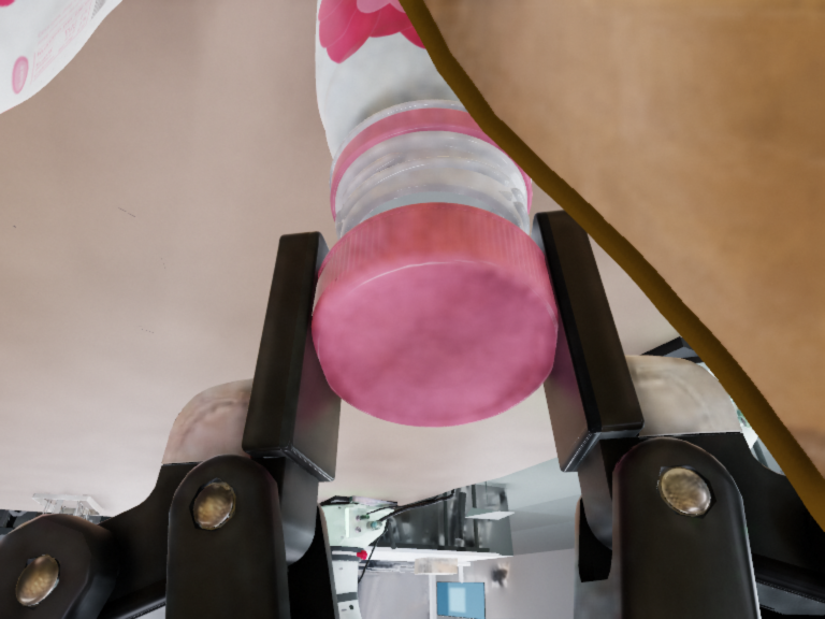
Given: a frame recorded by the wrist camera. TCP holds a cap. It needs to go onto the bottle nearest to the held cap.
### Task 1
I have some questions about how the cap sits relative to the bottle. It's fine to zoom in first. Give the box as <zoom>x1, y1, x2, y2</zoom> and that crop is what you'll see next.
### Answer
<zoom>170, 80, 590, 500</zoom>
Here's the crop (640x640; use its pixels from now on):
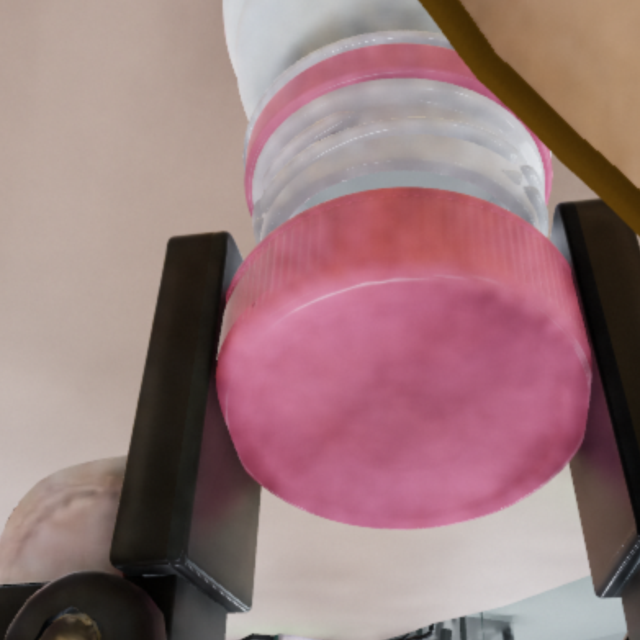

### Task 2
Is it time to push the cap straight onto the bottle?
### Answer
No. Swing the cap's rear end 15° to the far side, pivoting on its leading end. Then push it straight on.

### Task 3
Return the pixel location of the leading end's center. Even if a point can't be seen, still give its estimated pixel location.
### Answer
(401, 348)

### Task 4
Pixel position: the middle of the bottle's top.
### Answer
(399, 265)

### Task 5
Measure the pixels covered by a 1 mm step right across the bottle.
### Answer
8.0

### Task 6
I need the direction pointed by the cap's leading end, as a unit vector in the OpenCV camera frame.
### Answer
[0.01, -0.67, 0.75]

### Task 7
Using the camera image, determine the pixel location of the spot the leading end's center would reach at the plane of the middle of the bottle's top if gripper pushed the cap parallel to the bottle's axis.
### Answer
(398, 263)
